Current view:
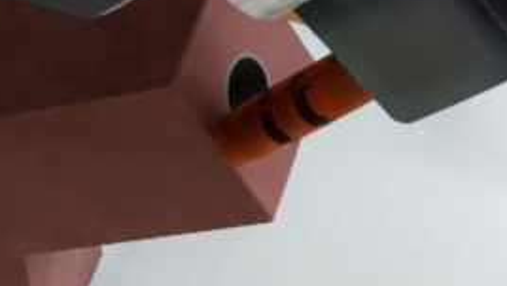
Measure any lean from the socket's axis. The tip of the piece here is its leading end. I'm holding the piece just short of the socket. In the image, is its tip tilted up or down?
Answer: Down
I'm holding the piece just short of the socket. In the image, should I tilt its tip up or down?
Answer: Up
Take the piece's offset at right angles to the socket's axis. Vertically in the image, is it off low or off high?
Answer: Low
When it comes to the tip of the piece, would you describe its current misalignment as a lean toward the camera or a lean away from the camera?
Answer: Away
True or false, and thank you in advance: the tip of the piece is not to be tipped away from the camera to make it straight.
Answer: True
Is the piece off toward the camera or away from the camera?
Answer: toward the camera
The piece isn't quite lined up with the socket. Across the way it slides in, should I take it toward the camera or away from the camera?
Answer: away
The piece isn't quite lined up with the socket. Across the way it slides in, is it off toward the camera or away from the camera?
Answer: toward
